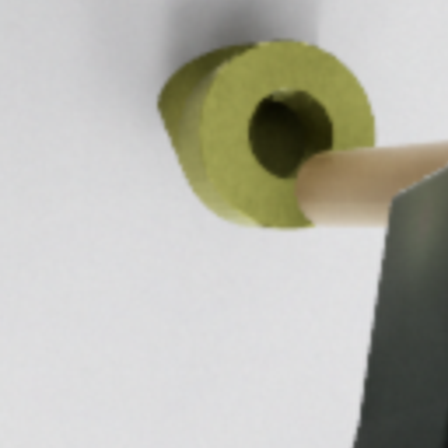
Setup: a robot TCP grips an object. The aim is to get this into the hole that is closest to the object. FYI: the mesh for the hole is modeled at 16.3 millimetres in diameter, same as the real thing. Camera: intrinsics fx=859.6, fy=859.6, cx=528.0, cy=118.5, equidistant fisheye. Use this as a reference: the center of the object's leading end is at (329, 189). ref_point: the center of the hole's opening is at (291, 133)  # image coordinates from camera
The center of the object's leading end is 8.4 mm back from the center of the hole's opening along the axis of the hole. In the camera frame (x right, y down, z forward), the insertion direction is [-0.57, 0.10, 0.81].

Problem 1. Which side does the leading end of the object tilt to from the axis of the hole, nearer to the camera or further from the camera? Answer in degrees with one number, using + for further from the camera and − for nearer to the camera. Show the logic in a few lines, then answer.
If it were straight, the object would be seen about 22° from end-on
It's seen about 27° from end-on
Its rear end leans 27 - 22 = 5° further from the camera, so its leading end points nearer to the camera
Answer: -5
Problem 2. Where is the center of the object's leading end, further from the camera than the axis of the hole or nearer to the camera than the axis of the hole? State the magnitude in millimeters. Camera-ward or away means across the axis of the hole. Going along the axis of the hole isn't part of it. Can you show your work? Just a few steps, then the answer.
Leading end at (329, 189), hole at (291, 133)
Gap along the axis ≈ 8.4 mm
Pushed straight in, it lands at (312, 191)
Its miss has a component of 10.8 px further from the camera
Scale that way ≈ 5.17 px/mm
Offset = 10.8 / 5.17 = 2.1 mm
Answer: Further, 2.1 mm
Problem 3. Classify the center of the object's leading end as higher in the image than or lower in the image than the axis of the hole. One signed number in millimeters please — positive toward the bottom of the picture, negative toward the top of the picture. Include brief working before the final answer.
Leading end at (329, 189), hole at (291, 133)
Gap along the axis ≈ 8.4 mm
Pushed straight in, it lands at (312, 191)
Its miss has a component of 59.8 px toward the bottom of the picture
Scale that way ≈ 5.58 px/mm
Offset = 59.8 / 5.58 = 10.7 mm
Answer: +10.7
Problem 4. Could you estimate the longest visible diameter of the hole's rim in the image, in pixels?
91 px
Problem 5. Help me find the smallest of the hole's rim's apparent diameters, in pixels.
84 px
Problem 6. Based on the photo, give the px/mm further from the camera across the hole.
5.2
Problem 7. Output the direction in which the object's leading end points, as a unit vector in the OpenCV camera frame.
[-0.65, 0.09, 0.76]
